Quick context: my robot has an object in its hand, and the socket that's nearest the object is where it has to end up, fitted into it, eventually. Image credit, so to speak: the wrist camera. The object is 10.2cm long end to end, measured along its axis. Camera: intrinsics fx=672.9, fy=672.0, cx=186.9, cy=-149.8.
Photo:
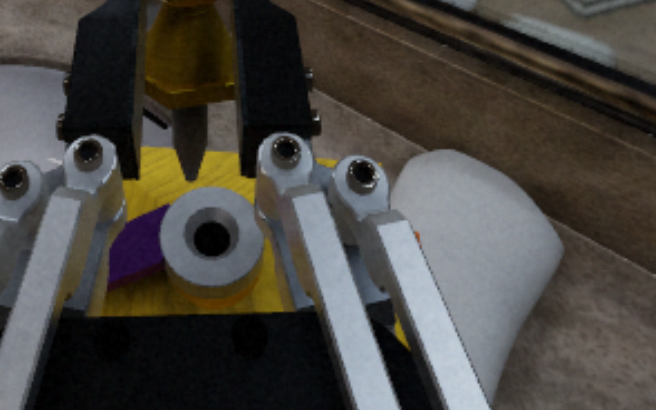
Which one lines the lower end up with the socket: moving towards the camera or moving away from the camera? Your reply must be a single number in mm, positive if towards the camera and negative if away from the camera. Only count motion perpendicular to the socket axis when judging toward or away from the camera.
+6.4
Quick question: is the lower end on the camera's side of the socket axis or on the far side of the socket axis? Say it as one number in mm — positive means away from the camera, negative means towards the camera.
+6.4
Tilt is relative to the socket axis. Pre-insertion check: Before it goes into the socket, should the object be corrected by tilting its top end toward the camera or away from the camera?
Its top end should be tilted 13° toward the camera.
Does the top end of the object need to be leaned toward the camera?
Yes
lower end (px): (190, 177)
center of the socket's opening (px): (211, 232)
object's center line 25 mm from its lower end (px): (189, 99)
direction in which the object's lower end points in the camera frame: [0.02, 0.97, 0.23]
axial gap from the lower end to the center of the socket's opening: 15.5 mm
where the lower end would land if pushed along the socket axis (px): (192, 212)
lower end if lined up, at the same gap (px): (210, 197)
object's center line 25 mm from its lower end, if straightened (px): (187, 114)
